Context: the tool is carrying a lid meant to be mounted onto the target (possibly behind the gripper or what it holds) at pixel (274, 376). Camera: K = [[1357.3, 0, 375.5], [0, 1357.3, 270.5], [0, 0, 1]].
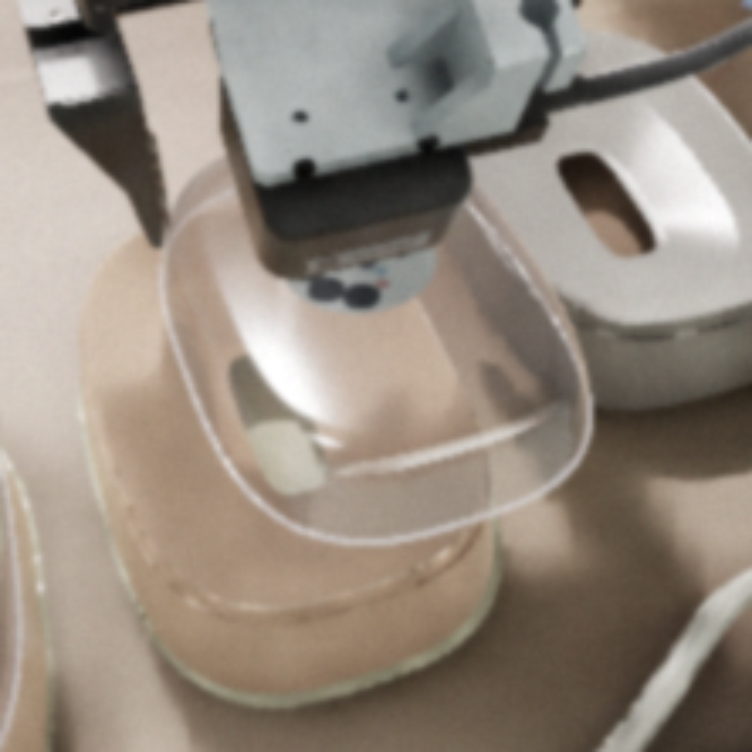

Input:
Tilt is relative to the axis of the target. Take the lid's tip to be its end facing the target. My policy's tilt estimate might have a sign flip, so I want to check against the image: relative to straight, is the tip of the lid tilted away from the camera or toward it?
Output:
The tip is tilted toward the camera.
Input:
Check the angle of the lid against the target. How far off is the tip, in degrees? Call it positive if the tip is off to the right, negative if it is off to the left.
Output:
+2.1°
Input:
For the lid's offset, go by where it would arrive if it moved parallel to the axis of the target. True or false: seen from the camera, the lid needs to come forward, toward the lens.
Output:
True
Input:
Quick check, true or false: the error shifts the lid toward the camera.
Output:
False
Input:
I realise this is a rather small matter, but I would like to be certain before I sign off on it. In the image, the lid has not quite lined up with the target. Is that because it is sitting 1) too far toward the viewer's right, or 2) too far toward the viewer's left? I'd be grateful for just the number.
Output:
1
